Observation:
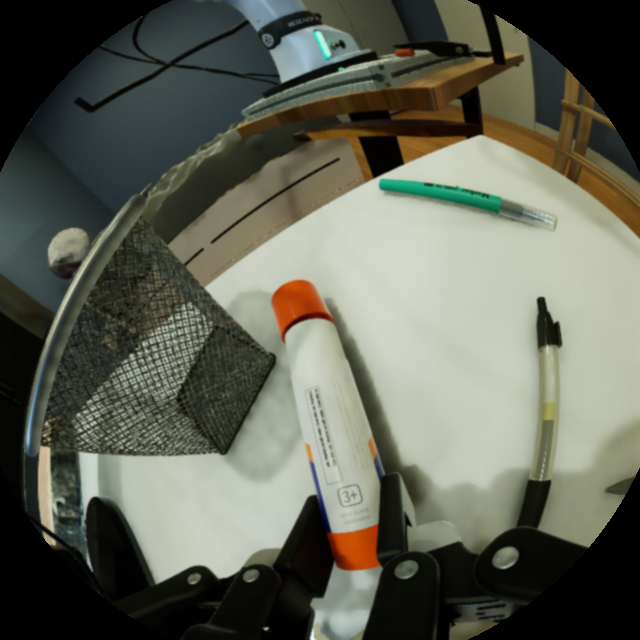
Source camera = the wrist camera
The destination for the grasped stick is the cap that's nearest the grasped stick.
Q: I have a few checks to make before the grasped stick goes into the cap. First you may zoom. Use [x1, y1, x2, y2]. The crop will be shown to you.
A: [210, 200, 540, 530]
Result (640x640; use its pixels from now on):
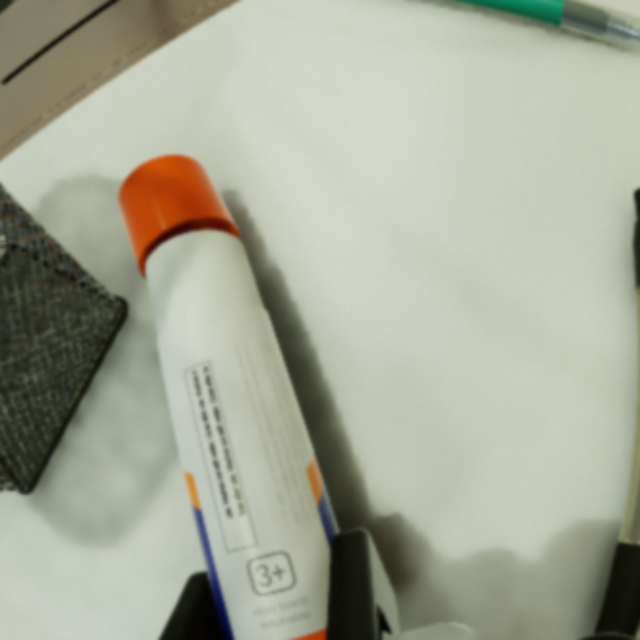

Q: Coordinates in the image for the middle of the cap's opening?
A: [190, 254]

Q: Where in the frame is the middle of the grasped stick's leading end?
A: [195, 263]

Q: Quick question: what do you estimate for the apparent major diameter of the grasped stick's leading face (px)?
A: 101 px

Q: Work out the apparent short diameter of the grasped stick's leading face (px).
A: 57 px

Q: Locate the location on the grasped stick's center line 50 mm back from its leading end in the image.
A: [248, 464]

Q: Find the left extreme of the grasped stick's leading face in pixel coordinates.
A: [147, 277]

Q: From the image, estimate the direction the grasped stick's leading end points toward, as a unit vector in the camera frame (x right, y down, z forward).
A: [-0.23, -0.76, 0.61]

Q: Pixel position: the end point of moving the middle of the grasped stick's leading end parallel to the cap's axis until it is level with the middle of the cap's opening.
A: [189, 248]

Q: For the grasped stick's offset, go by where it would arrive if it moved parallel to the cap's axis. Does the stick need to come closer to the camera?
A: No.

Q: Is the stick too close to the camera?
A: Yes.

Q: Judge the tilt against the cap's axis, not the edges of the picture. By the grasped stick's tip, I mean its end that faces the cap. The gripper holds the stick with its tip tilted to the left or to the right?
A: The tip is tilted to the right.

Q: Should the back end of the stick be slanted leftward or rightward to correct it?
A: It should be slanted rightward.
